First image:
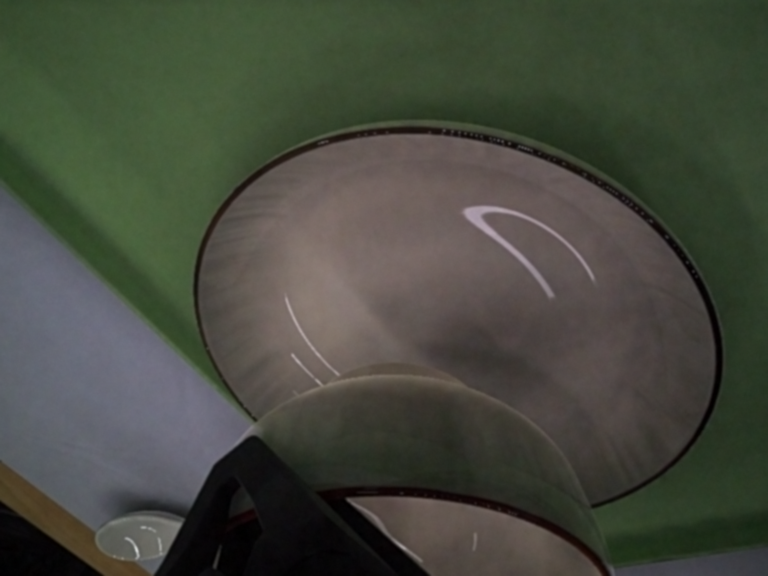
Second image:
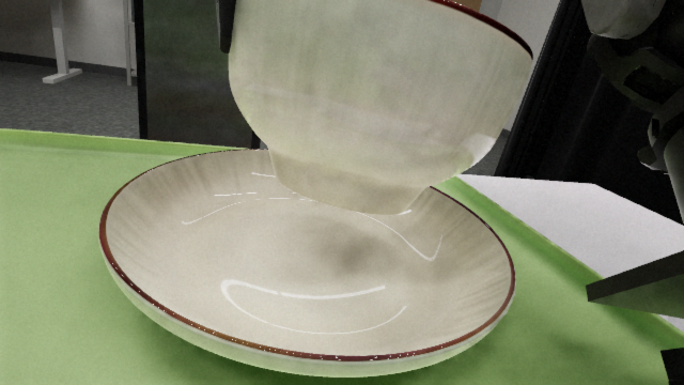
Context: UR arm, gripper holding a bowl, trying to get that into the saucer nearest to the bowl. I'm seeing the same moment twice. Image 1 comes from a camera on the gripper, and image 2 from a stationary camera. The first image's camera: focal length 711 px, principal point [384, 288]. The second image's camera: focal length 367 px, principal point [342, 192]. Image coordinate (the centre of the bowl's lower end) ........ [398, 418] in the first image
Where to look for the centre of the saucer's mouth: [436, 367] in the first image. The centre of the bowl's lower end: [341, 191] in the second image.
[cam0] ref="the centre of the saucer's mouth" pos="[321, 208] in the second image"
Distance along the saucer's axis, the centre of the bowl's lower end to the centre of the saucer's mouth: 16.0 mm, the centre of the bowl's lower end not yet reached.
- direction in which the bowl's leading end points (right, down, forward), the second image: [-0.24, 0.95, 0.22]
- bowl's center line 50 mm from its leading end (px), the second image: [370, 74]
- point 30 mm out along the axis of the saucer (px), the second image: [330, 149]
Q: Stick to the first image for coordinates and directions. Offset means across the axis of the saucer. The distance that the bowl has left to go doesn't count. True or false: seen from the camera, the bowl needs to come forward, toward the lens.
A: True
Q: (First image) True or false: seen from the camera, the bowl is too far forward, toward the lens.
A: False
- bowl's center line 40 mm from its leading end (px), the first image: [392, 525]
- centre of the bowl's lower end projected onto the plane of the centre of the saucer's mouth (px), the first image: [408, 384]
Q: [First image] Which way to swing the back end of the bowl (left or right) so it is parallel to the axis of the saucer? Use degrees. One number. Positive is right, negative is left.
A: -10
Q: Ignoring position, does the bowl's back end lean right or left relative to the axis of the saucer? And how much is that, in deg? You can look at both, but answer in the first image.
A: right, 10 degrees
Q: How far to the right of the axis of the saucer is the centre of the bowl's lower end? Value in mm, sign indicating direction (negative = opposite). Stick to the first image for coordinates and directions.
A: -7.7
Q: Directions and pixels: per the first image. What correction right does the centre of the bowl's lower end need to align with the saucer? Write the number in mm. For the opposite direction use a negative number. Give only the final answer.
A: 7.7
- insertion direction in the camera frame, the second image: [-0.17, 0.91, 0.38]
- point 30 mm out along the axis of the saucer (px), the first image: [418, 435]
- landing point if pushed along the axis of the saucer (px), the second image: [335, 223]
